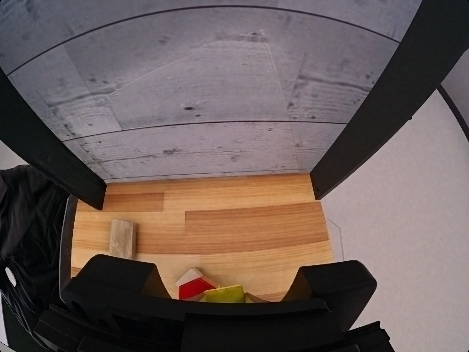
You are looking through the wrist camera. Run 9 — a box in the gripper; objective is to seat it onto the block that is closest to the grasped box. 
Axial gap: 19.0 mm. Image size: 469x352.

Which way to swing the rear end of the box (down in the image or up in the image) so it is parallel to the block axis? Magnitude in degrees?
Hard to tell from this view: somewhere between 18 degrees up and 18 degrees down. I'd look again from closer, or from another side.

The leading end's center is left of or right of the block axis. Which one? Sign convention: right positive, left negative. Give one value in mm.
+26

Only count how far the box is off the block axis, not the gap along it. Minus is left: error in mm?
26 mm

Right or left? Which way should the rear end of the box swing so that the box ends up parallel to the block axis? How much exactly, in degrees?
Unclear from this view: somewhere between 27 degrees left and 8 degrees right. I'd look again from closer, or from another side.

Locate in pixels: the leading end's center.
[226, 303]

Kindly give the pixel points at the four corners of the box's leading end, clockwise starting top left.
[206, 290], [239, 284], [246, 316], [212, 322]

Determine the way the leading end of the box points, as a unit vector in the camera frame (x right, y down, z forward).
[-0.04, 0.49, 0.87]

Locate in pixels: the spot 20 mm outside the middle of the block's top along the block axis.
[194, 302]

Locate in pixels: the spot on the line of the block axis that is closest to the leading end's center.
[194, 302]

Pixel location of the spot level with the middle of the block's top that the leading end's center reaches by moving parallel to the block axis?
[226, 299]
